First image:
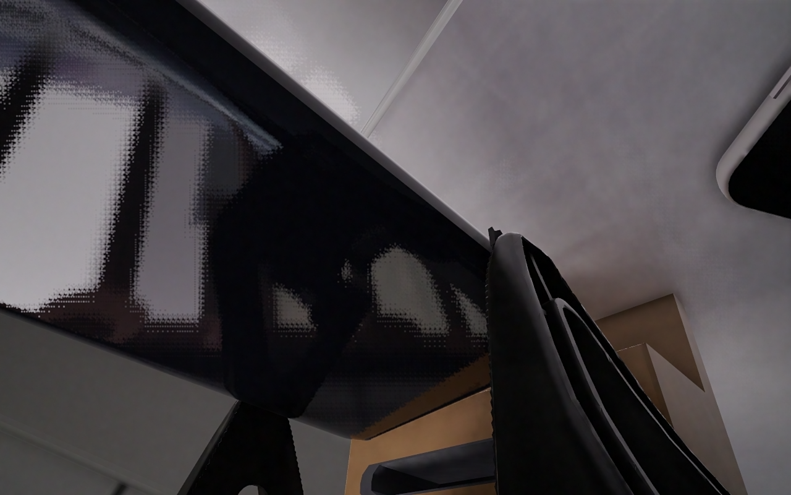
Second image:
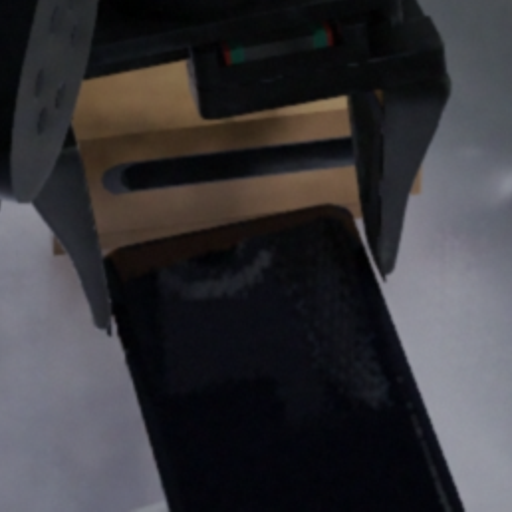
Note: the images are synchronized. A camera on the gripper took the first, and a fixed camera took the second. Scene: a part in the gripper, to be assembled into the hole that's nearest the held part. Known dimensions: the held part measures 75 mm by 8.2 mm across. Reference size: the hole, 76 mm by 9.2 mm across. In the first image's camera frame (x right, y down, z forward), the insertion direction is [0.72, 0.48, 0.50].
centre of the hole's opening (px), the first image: [465, 464]
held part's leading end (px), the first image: [456, 393]
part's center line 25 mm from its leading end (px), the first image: [382, 355]
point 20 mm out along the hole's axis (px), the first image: [412, 445]
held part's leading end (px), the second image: [222, 231]
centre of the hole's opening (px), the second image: [248, 163]
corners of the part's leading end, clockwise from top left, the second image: [105, 246], [334, 198], [336, 216], [108, 264]
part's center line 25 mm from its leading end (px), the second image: [238, 280]
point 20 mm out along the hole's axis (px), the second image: [262, 200]
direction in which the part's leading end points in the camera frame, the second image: [-0.15, -0.53, 0.83]
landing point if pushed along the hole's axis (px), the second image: [211, 200]
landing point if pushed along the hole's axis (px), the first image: [496, 412]
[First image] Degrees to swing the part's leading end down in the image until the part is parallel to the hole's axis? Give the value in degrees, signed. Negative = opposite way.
-1
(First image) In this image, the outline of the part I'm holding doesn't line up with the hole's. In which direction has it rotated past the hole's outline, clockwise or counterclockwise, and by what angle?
Counterclockwise, 6°.
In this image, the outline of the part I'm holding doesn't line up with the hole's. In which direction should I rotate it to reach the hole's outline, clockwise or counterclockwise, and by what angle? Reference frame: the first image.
Clockwise, 6°.
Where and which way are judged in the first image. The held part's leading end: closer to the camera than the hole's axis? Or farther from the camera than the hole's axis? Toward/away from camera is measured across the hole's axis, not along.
closer
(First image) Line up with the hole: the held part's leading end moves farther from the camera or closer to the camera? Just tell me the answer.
farther
